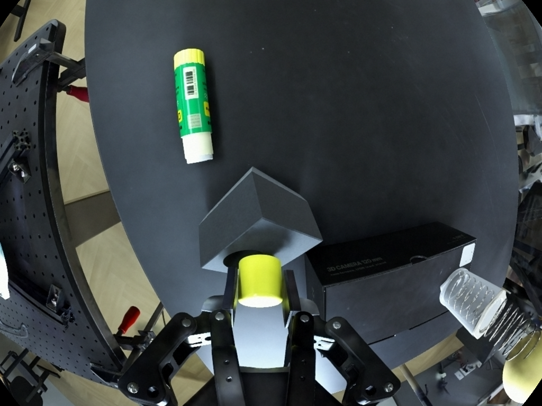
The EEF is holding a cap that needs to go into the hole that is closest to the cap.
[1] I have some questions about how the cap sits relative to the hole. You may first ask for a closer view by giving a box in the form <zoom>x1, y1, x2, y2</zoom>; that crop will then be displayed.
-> <zoom>220, 200, 340, 320</zoom>
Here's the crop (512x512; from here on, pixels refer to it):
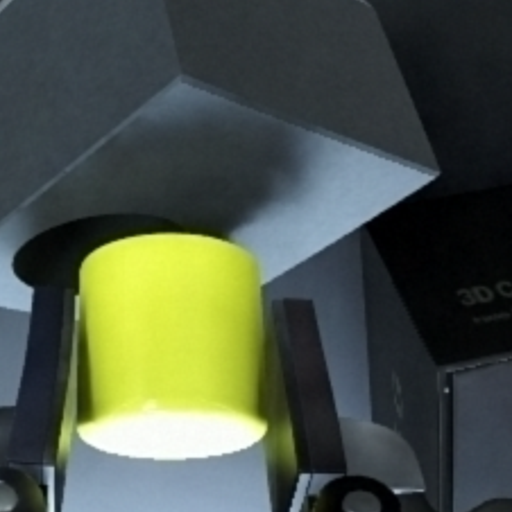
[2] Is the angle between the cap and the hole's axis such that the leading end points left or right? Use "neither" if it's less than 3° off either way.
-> Right
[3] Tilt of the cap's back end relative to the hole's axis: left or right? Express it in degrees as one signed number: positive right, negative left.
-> -10
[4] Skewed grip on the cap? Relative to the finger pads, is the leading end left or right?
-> Left
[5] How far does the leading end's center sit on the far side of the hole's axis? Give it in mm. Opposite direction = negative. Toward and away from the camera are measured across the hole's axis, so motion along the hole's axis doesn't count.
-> -3.2
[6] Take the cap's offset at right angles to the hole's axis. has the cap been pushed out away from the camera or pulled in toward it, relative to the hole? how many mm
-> pulled in toward the camera, 3.2 mm
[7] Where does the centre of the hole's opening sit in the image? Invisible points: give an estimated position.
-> (101, 257)
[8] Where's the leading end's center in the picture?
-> (169, 273)
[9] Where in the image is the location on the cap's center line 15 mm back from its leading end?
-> (170, 354)
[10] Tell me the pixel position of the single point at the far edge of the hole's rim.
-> (111, 291)
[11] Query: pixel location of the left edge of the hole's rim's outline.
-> (13, 272)
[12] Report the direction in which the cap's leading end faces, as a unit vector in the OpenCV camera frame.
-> [-0.03, -0.76, 0.65]
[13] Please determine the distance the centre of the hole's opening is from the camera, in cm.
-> 17.1 cm
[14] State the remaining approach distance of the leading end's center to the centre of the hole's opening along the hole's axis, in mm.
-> 7.0 mm
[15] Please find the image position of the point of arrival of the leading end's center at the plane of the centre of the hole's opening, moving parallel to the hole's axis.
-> (162, 238)
